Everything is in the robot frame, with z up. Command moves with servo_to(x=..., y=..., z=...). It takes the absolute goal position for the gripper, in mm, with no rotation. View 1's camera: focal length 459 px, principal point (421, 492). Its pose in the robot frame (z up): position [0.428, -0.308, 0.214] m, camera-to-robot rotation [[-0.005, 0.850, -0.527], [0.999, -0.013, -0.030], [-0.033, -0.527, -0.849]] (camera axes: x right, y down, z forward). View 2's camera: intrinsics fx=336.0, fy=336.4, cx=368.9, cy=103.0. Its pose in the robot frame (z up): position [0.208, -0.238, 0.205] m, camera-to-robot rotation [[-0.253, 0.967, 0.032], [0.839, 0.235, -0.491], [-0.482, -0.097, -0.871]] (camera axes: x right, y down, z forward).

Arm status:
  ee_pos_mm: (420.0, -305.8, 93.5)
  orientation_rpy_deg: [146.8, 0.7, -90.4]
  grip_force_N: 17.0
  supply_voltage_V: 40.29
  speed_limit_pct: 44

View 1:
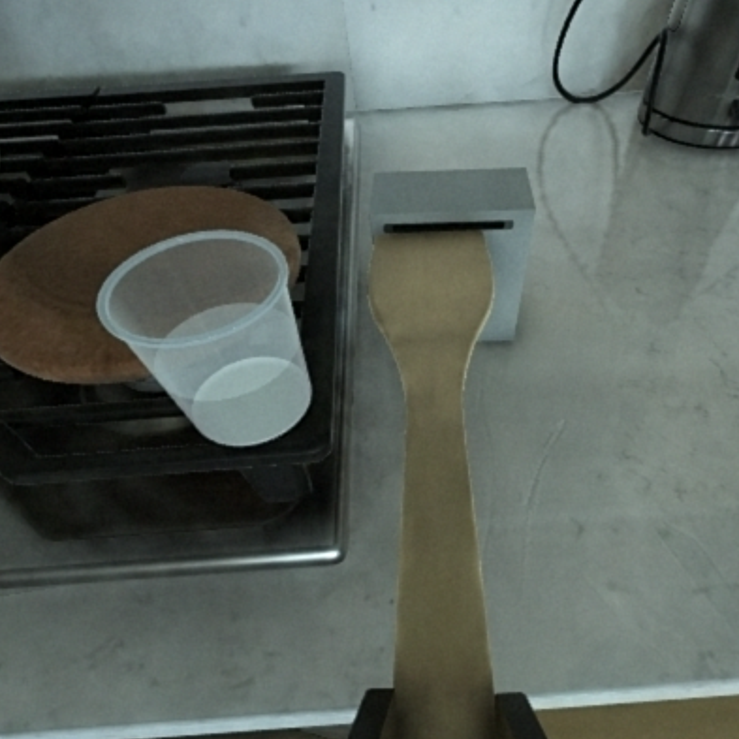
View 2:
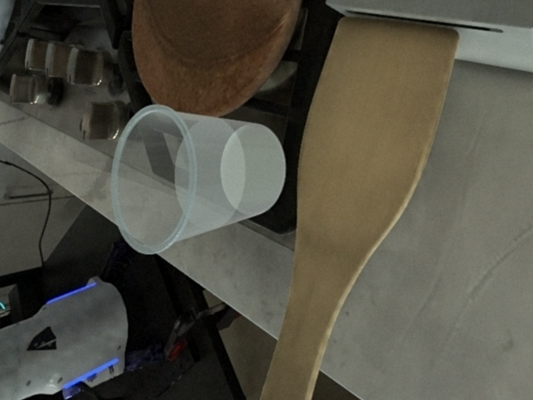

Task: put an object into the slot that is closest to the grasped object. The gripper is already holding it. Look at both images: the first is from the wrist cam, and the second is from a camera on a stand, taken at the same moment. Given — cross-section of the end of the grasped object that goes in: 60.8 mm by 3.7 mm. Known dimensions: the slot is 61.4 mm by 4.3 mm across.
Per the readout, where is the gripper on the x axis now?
420.0
